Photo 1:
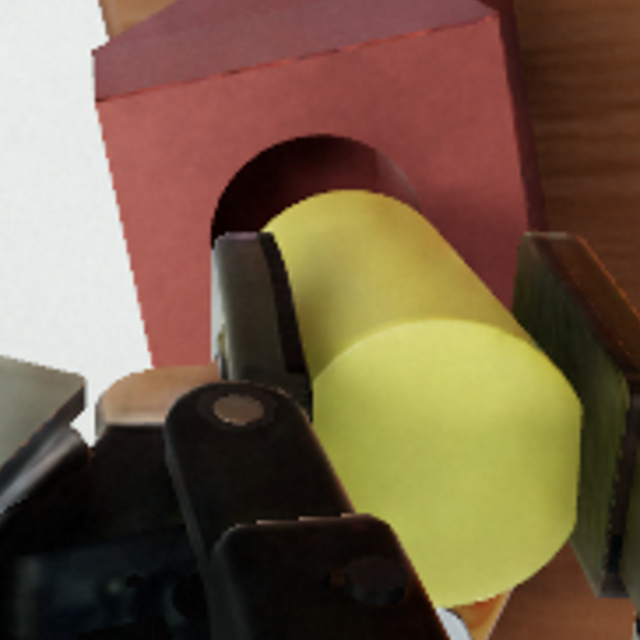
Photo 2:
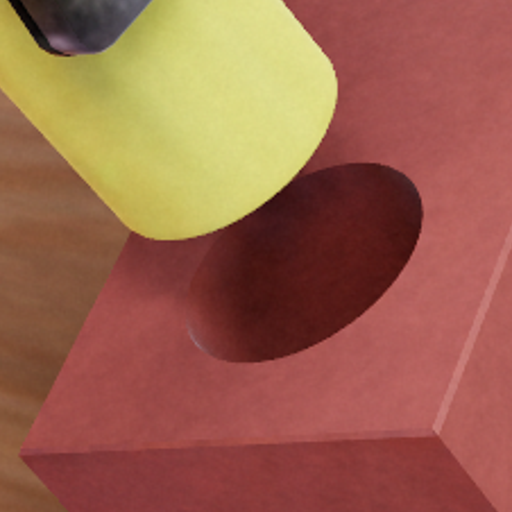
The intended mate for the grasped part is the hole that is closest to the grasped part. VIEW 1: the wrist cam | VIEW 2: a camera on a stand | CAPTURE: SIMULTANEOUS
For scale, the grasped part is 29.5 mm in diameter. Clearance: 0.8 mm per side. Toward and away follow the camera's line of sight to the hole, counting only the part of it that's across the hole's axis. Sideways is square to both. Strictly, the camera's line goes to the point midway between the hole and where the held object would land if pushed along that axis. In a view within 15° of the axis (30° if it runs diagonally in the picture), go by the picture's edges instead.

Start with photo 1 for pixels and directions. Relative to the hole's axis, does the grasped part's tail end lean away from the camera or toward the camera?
Toward
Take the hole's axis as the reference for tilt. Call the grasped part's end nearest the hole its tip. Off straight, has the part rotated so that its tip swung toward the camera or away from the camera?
Away from the camera
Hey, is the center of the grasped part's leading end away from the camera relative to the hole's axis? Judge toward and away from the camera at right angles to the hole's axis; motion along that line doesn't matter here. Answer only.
Yes
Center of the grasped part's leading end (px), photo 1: (347, 297)
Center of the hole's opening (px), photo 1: (317, 238)
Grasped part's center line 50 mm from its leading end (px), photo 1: (418, 431)
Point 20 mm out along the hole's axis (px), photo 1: (340, 283)
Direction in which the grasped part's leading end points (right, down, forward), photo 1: [0.05, -0.18, 0.98]
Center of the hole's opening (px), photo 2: (300, 260)
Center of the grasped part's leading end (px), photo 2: (223, 139)
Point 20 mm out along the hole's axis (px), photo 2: (208, 142)
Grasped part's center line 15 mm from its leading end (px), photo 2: (150, 54)
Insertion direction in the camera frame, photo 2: [0.61, 0.69, 0.39]
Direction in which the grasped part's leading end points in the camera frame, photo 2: [0.64, 0.63, 0.44]
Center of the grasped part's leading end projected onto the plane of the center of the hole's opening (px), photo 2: (302, 242)
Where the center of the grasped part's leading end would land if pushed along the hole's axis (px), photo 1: (326, 256)
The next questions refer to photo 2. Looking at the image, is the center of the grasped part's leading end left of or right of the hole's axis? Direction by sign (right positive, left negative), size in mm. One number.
1.5
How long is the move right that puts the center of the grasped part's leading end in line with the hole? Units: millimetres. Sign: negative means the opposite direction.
-1.5
